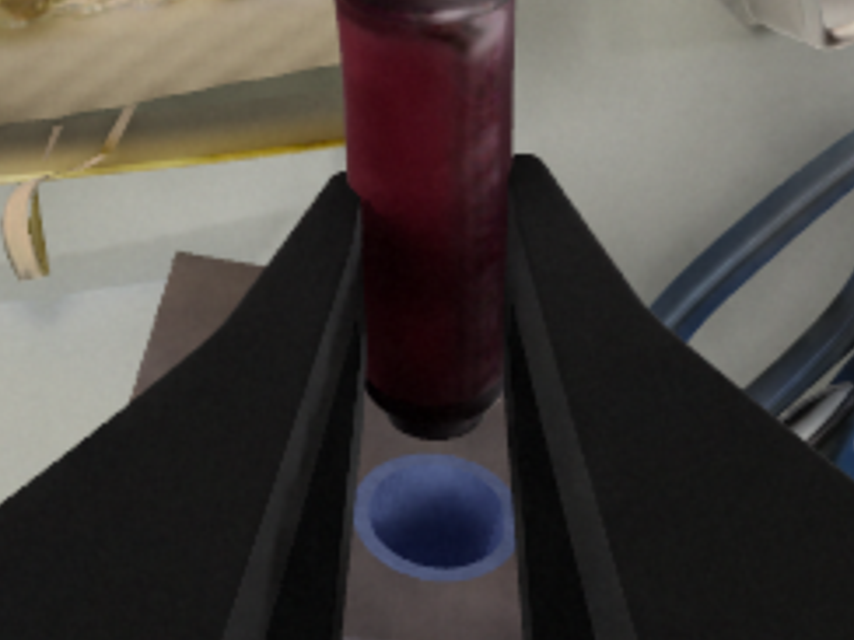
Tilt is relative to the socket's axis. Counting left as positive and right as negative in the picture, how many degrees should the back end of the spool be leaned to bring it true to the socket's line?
-9°

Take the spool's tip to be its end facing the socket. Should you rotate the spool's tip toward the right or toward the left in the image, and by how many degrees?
Toward the left, 9°

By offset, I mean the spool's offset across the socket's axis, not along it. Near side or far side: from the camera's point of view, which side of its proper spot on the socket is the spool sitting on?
Near side

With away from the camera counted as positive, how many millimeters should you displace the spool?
2.4 mm

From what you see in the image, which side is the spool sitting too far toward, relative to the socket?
The left

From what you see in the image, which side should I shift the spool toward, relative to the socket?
The right
